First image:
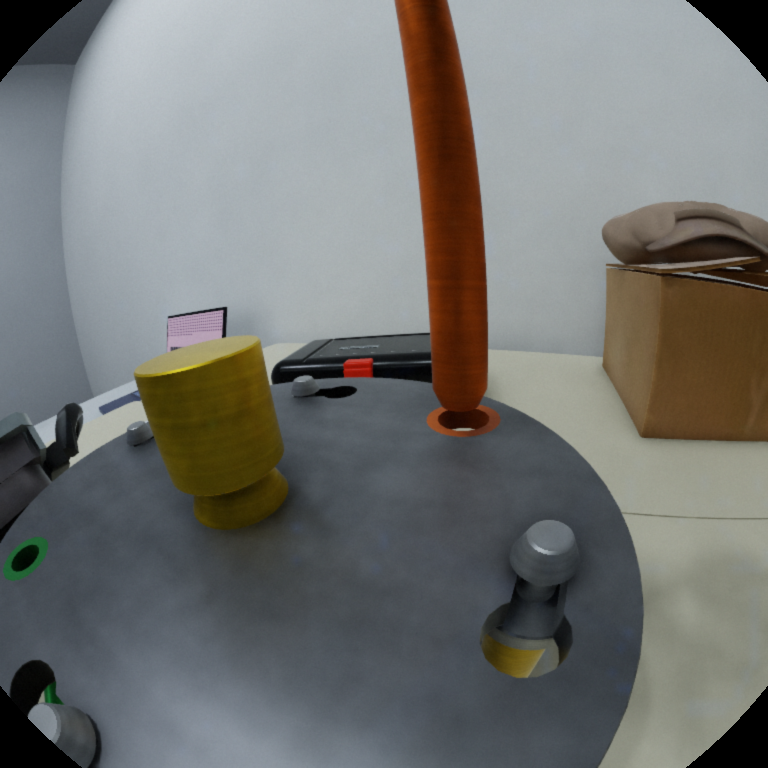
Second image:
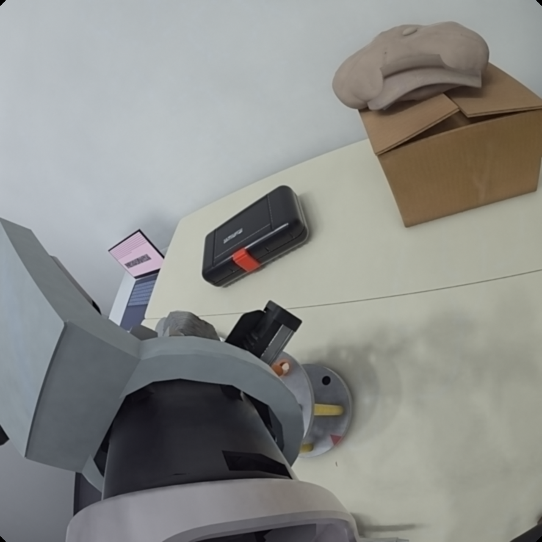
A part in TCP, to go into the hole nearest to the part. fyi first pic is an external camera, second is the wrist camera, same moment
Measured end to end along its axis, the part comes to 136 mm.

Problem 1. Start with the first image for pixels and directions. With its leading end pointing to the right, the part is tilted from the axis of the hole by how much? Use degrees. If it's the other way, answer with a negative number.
-1
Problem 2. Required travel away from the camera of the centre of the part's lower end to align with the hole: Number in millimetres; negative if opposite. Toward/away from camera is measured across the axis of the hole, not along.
5.1
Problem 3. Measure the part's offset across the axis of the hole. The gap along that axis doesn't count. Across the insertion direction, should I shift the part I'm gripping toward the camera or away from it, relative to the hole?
I should shift it away from the camera.
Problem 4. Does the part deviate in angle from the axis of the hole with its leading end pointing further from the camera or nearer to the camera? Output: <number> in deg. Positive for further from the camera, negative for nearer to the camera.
0
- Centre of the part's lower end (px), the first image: [460, 403]
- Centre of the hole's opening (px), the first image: [463, 418]
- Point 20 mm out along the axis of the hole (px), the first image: [461, 337]
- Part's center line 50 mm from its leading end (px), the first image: [447, 167]
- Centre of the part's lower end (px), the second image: [279, 371]
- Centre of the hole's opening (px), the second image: [283, 367]
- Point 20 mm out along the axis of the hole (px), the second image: [271, 364]
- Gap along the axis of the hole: 6.2 mm
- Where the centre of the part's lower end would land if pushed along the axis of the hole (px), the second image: [283, 372]
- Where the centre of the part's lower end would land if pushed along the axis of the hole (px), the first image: [460, 428]
